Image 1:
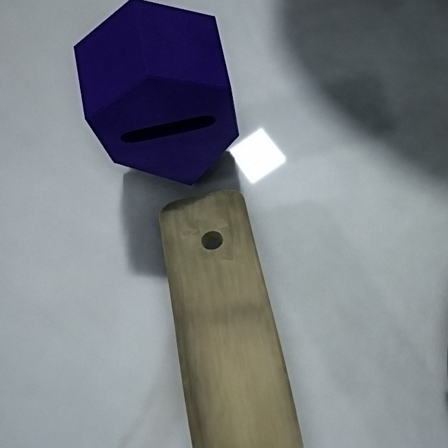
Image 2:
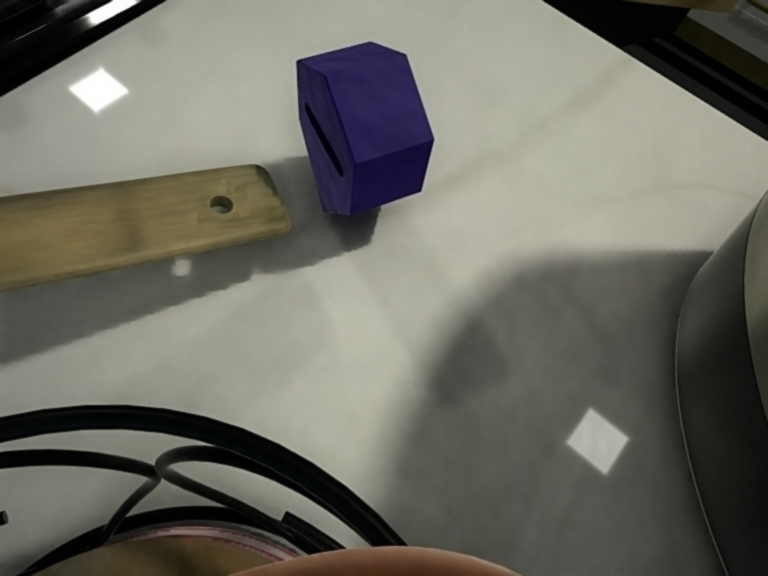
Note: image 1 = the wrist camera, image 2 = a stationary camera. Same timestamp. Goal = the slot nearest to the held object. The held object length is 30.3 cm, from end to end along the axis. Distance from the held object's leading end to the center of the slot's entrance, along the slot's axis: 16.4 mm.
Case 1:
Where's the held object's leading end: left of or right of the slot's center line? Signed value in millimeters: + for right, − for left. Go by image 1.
+5.2
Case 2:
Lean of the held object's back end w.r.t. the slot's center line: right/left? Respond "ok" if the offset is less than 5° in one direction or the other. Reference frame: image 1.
ok
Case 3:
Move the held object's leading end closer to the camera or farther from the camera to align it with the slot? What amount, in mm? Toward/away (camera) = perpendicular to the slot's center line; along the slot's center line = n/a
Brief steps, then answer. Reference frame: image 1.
Image 1: leading end at (200, 200), slot at (168, 129)
Image 2: leading end at (277, 197), slot at (323, 139)
Let g be the gap along the axis, d the offset away from image 1's camera, and s the offset to the right in image 1
s ≈ 5.2 mm
In image 1 it looks 21.3 mm out along the axis: 0.83 g + 0.55 d - 0.01 s = 21.3
In image 2 it looks 12.1 mm across the axis (down is positive): 0.56 d + 0.83 s = 12.1
Solving: g = 16.5 mm, d = 13.9 mm
So: 13.9 mm closer
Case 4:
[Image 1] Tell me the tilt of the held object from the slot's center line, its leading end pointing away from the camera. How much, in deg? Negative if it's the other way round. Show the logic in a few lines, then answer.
If it were straight, the held object would be seen about 64° from end-on
It's seen about 49° from end-on
Its back end leans 64 - 49 = 15° closer to the camera, so its leading end points farther from the camera
So: +15
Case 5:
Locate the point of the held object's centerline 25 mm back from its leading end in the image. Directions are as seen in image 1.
(213, 266)
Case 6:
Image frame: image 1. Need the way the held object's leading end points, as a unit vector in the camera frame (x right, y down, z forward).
[-0.21, -0.86, 0.46]
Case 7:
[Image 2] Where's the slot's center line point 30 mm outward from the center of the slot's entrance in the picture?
(220, 170)
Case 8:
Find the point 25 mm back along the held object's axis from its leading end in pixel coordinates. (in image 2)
(192, 210)
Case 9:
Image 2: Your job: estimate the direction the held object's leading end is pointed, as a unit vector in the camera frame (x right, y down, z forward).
[0.83, -0.23, 0.51]
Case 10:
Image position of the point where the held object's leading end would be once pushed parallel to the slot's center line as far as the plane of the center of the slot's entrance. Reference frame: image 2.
(328, 180)
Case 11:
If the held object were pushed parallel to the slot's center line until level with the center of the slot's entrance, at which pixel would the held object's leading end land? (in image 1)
(190, 152)
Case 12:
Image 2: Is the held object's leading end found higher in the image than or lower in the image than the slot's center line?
Lower
